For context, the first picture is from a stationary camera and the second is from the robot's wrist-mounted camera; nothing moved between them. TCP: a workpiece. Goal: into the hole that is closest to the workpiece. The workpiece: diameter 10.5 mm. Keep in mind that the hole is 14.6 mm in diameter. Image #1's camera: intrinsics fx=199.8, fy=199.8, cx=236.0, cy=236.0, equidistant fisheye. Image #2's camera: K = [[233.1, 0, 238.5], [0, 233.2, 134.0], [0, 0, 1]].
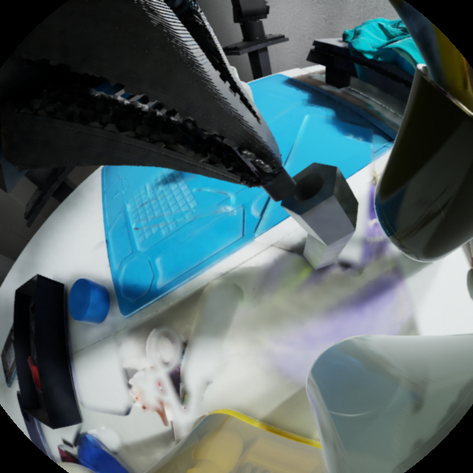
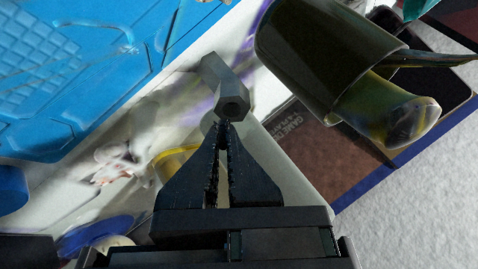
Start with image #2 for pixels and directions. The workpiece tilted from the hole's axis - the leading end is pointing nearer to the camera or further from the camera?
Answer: further
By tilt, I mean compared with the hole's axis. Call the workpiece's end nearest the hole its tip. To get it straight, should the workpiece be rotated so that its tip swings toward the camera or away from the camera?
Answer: Toward the camera
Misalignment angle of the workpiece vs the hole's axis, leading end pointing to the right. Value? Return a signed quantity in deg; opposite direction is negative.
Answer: 0
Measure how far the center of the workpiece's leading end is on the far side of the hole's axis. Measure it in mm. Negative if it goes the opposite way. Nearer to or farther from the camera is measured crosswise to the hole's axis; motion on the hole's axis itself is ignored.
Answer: 7.6
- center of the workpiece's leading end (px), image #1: (284, 191)
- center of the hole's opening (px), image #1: (308, 186)
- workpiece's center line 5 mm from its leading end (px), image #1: (276, 181)
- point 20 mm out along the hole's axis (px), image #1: (277, 151)
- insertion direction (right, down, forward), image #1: [0.71, 0.49, 0.51]
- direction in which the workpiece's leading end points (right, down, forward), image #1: [0.68, 0.62, 0.39]
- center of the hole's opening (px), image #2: (231, 109)
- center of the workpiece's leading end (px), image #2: (223, 124)
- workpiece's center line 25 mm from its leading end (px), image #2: (222, 143)
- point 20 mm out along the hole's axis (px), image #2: (231, 127)
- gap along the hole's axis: 8.8 mm
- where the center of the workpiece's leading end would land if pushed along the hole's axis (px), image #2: (223, 117)
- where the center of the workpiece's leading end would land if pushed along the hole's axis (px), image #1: (297, 205)
